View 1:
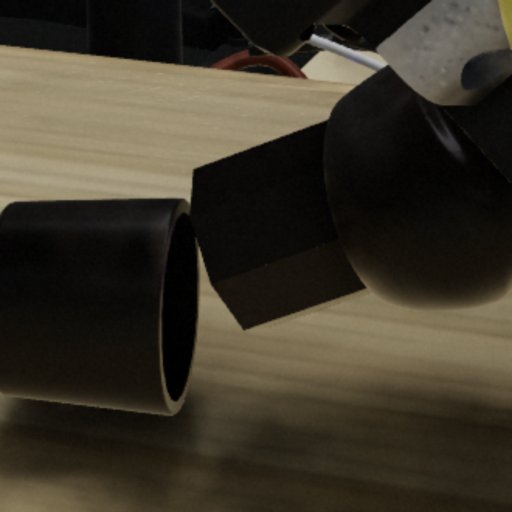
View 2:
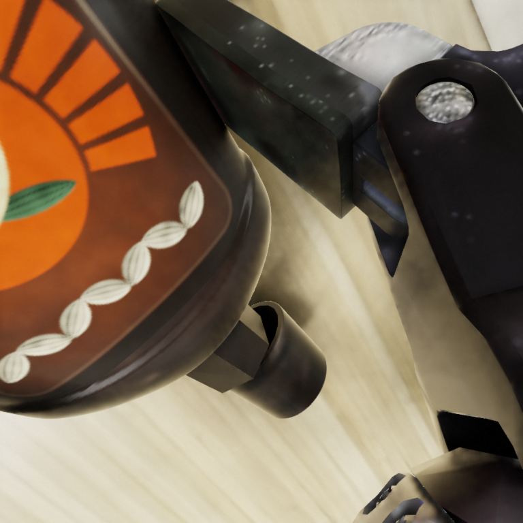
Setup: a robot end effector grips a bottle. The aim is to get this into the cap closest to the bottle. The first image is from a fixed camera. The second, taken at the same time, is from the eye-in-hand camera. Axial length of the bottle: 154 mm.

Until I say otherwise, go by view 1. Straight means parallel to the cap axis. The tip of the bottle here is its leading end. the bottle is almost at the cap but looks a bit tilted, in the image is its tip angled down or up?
its tip is angled down.

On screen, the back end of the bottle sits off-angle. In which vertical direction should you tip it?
Down

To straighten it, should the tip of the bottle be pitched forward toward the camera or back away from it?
The tip should be pitched forward toward the camera.

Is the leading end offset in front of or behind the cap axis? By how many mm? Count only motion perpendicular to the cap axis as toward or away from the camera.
Behind, 0.3 mm

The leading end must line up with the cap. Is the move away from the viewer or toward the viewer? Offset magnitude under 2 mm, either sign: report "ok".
ok
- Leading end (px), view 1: (230, 249)
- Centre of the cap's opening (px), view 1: (180, 307)
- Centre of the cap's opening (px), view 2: (245, 339)
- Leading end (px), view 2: (229, 347)
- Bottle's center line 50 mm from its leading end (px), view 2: (104, 261)
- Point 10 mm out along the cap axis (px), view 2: (223, 322)
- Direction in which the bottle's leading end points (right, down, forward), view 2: [0.43, 0.51, 0.74]
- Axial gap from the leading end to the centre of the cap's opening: 7.0 mm
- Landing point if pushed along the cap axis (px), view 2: (244, 360)
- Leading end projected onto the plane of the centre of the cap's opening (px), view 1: (183, 247)

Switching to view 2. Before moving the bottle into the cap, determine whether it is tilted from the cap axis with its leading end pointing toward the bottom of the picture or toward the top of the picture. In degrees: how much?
Up, 1.4 deg
